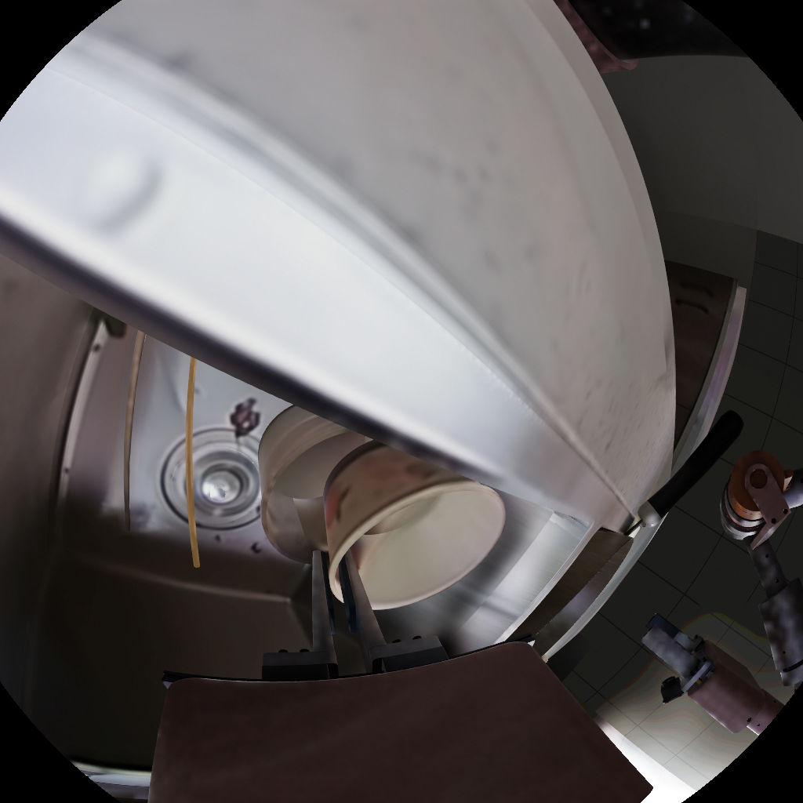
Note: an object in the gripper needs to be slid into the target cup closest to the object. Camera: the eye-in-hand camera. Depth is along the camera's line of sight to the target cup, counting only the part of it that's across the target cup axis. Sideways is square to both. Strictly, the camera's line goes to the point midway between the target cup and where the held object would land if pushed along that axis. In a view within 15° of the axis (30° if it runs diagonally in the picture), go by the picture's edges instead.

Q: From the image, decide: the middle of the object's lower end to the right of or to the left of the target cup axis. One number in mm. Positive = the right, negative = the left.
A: 29.4
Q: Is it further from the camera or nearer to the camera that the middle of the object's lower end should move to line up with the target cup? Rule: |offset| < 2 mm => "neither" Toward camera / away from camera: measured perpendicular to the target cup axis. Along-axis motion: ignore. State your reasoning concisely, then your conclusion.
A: Leading end at (385, 487), target cup at (347, 504)
Gap along the axis ≈ 12.6 mm
Pushed straight in, it lands at (377, 478)
Its miss has a component of 3.2 px nearer to the camera
Scale that way ≈ 0.94 px/mm
Offset = 3.2 / 0.94 = 3.4 mm
Answer: further
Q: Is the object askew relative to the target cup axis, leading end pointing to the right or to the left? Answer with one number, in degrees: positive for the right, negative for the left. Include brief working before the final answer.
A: Leading end at (385, 487)
50 mm back along its center line: (414, 539)
If it were straight, that would be at (425, 532)
The difference has a component of 13.6 px to the left
At about 1.62 px/mm, that's 13.6 / 1.62 = 8.4 mm
Its back end leans asin(8.4 / 50) = 10° that way, so its leading end points to the right
Answer: 10
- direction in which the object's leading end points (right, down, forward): [-0.38, -0.46, 0.80]
